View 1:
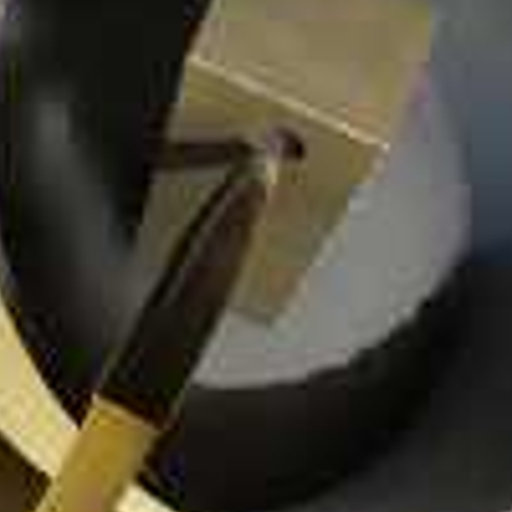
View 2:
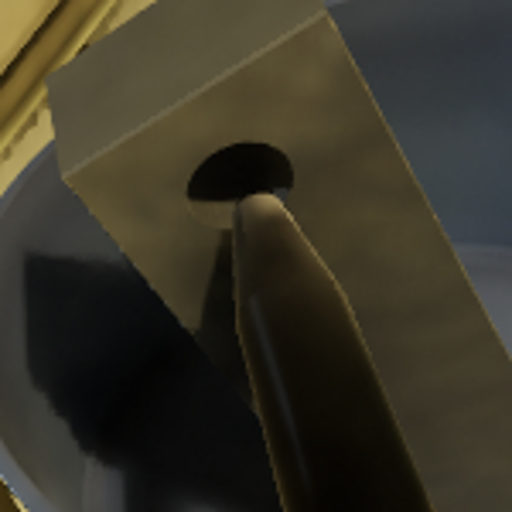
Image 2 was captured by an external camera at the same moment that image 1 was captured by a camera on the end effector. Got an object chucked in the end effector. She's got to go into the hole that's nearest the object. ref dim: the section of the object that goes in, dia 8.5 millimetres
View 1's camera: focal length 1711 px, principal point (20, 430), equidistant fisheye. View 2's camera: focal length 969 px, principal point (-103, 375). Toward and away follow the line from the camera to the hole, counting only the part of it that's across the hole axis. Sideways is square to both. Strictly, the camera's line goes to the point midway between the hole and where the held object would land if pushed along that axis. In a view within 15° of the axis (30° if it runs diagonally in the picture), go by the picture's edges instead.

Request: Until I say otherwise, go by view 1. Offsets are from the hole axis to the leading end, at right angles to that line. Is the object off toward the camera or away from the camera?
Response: away from the camera

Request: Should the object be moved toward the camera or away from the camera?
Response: toward the camera

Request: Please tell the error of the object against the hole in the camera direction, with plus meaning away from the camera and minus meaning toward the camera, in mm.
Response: +1.8 mm

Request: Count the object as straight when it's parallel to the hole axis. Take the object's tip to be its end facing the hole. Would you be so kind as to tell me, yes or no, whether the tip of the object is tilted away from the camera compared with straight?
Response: No

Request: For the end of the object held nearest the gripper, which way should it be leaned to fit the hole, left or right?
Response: right

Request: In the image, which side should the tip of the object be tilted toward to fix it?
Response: Left

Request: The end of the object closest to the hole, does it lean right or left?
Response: It leans right.
